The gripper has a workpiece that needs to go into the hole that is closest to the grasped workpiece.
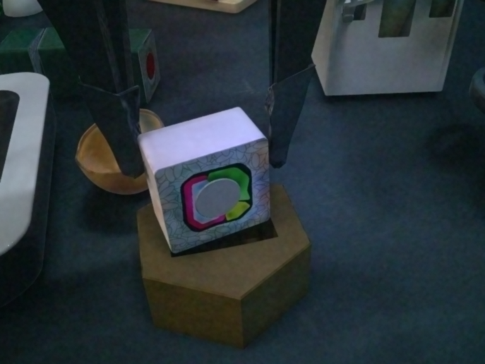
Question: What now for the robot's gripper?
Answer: Roll the workpiece 10 degrees clockwise, as seen from its top. Shift the workpiece 3 mm to the right. Then push it straight in.
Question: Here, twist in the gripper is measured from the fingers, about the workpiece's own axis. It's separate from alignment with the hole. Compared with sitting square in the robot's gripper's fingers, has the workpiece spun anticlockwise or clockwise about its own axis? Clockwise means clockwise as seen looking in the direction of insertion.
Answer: Anticlockwise
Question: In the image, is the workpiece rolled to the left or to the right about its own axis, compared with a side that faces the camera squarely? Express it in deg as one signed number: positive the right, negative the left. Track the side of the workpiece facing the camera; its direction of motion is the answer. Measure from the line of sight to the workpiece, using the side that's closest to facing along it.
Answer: 15
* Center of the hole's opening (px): (219, 225)
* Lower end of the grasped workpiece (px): (212, 217)
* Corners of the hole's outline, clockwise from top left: (164, 214), (261, 196), (278, 237), (171, 258)
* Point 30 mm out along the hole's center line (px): (213, 159)
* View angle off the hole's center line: 46 degrees
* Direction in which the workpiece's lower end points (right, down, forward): [0.06, 0.76, 0.65]
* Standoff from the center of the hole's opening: 4 mm
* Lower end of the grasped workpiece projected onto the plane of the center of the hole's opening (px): (212, 226)
